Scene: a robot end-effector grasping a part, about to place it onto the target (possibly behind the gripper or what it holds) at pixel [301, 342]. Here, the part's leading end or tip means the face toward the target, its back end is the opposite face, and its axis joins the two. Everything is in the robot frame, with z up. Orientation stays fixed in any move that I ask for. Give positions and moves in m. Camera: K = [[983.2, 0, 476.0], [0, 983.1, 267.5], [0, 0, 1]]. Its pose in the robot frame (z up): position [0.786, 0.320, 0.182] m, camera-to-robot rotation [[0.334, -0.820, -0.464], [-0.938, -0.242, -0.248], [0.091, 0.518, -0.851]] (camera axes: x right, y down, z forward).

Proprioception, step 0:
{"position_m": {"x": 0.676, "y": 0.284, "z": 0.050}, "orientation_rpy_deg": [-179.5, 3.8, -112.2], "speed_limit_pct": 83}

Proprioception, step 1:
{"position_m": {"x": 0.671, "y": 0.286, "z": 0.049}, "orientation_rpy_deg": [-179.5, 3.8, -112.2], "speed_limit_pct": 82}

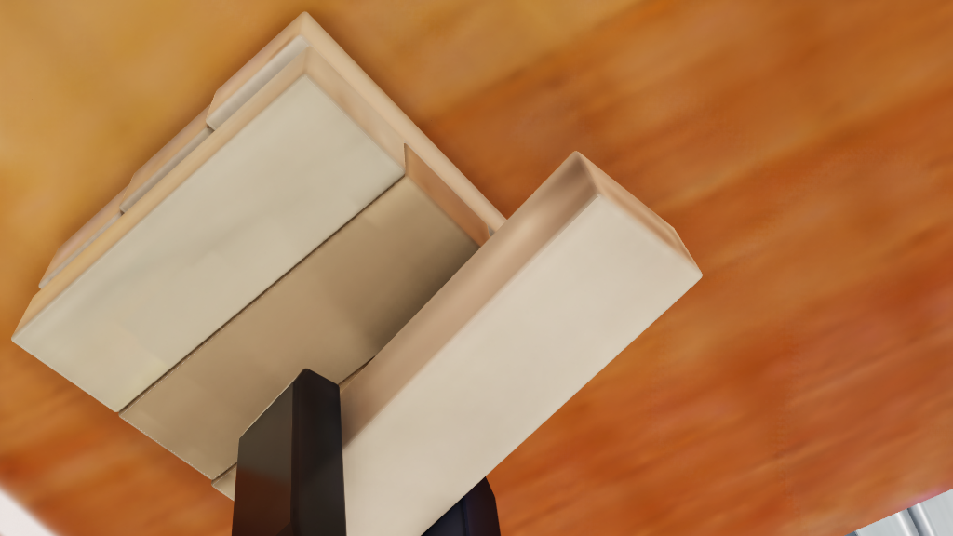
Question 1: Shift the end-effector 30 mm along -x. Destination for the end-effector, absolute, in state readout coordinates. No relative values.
{"x": 0.641, "y": 0.286, "z": 0.049}

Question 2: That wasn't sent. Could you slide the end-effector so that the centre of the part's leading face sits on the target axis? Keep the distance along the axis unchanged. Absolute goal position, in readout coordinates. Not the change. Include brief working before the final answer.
Now at {"x": 0.671, "y": 0.286, "z": 0.049}
Move by {"x": -0.018, "y": 0.026, "z": 0.000}
x: 0.671 - 0.018 = 0.653
y: 0.286 + 0.026 = 0.312
z: 0.049 + 0.000 = 0.049
So: {"x": 0.653, "y": 0.312, "z": 0.049}

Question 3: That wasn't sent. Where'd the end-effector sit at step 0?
{"x": 0.676, "y": 0.284, "z": 0.050}
